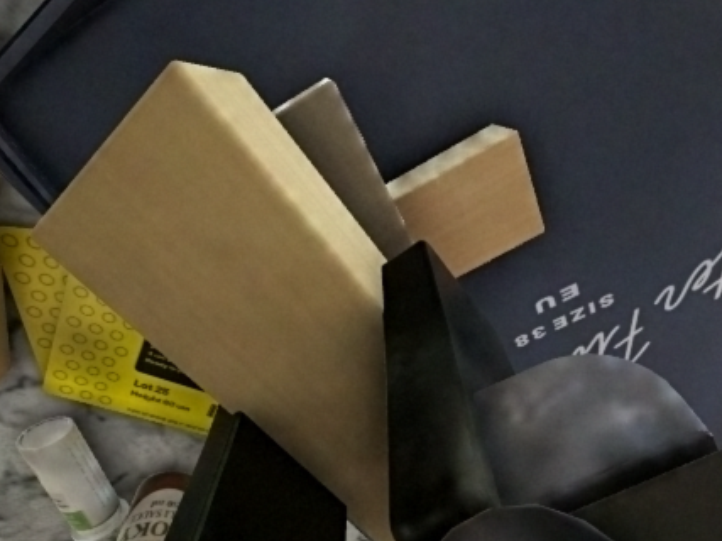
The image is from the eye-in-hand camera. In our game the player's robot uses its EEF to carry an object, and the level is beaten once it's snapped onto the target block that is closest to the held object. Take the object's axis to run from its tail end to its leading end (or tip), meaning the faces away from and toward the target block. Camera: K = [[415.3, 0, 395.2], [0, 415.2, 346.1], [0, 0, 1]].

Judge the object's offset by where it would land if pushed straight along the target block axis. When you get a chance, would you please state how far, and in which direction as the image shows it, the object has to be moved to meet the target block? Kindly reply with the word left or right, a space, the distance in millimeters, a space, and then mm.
right 8.8 mm
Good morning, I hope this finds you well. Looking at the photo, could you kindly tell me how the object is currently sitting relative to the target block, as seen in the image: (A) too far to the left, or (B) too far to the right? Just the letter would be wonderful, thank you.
A
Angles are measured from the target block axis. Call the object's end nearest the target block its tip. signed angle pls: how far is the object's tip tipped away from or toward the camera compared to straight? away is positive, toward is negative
+7°
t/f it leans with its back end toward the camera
true
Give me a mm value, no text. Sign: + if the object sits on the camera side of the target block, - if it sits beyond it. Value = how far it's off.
2.4
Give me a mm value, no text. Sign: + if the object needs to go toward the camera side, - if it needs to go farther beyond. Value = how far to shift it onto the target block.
-2.4
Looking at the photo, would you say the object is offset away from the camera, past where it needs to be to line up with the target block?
No
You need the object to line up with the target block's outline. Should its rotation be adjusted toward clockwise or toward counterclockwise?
It should be adjusted toward clockwise.
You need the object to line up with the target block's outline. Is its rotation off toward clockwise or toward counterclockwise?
It's off toward counterclockwise.
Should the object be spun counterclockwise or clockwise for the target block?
Clockwise
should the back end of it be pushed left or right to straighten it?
right
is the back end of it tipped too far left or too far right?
left
